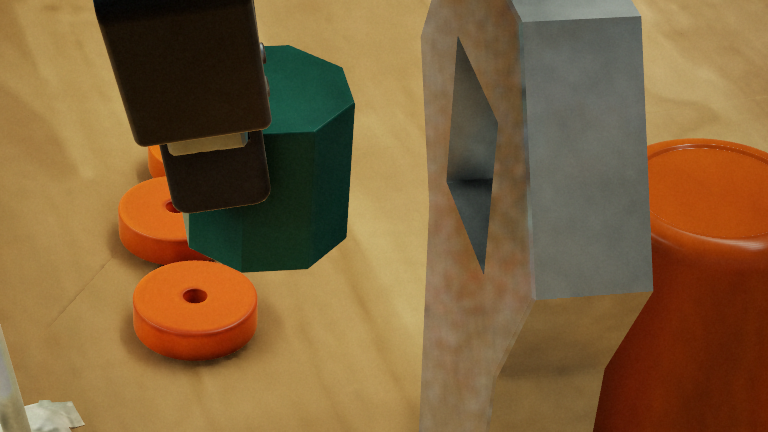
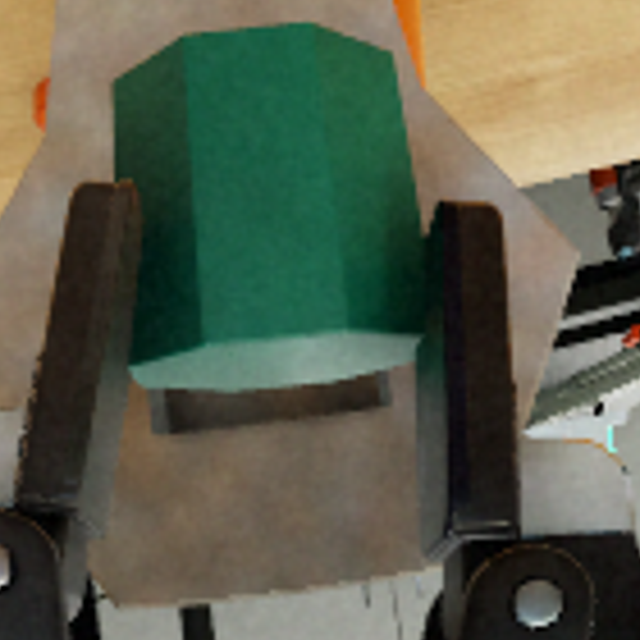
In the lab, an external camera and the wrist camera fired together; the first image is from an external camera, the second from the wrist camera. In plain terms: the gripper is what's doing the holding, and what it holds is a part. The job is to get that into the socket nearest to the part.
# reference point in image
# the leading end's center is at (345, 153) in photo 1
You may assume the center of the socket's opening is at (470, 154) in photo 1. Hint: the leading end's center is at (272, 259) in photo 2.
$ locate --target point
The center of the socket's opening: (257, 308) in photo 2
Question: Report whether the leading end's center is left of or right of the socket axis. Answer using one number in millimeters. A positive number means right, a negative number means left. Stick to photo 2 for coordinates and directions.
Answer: 3.9
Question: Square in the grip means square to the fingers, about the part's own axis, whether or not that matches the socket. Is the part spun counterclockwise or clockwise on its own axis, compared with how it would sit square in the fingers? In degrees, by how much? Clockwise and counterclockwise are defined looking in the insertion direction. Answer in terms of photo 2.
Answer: counterclockwise, 9°
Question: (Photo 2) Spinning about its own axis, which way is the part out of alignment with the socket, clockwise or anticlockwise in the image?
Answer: It's out clockwise.
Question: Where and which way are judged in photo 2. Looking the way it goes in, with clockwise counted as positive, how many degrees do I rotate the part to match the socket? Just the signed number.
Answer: -2
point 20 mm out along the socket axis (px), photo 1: (387, 159)
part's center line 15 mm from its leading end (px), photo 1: (281, 157)
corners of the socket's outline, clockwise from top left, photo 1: (457, 35), (498, 123), (483, 275), (446, 181)
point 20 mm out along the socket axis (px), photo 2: (249, 280)
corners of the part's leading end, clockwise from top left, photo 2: (201, 146), (320, 134), (350, 379), (219, 392)
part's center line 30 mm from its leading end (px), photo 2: (261, 195)
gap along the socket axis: 29.2 mm
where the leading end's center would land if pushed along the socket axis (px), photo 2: (279, 303)
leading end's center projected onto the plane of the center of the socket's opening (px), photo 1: (466, 146)
